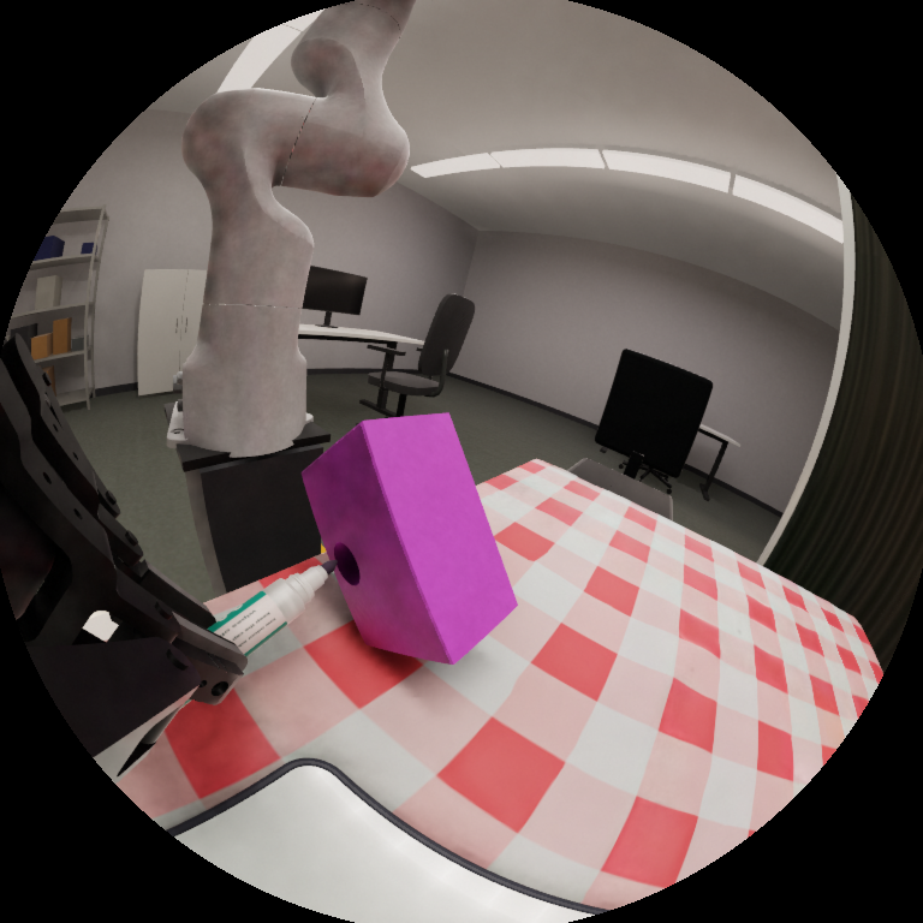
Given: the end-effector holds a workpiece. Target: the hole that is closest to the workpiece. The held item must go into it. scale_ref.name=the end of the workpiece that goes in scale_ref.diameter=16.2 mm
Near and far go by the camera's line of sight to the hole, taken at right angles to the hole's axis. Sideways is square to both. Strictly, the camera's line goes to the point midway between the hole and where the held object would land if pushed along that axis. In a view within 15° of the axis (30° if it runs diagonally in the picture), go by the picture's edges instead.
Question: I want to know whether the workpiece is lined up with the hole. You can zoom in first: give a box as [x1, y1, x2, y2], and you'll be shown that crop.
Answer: [210, 480, 430, 700]
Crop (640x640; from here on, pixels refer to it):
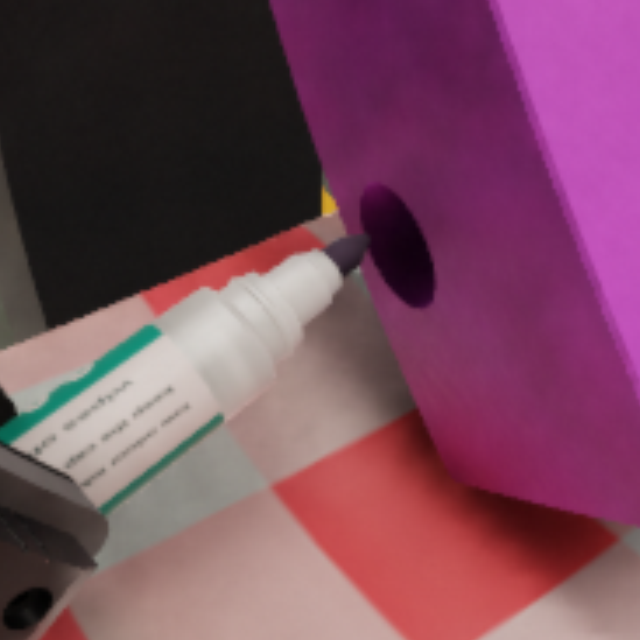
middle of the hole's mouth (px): [395, 246]
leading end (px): [367, 237]
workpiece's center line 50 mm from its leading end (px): [105, 434]
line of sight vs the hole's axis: 64.8 degrees
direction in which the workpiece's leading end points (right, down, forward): [0.47, -0.34, 0.81]
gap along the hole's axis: 2.8 mm
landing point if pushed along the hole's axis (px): [383, 231]
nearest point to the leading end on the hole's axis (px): [380, 253]
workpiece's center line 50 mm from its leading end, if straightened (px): [58, 354]
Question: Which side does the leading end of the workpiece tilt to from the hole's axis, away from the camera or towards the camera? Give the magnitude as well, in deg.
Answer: away, 3.1 degrees
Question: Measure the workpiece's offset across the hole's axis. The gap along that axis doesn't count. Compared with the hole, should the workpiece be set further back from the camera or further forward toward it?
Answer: Further forward
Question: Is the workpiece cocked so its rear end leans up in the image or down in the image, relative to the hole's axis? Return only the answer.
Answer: down
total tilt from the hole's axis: 13.5 degrees
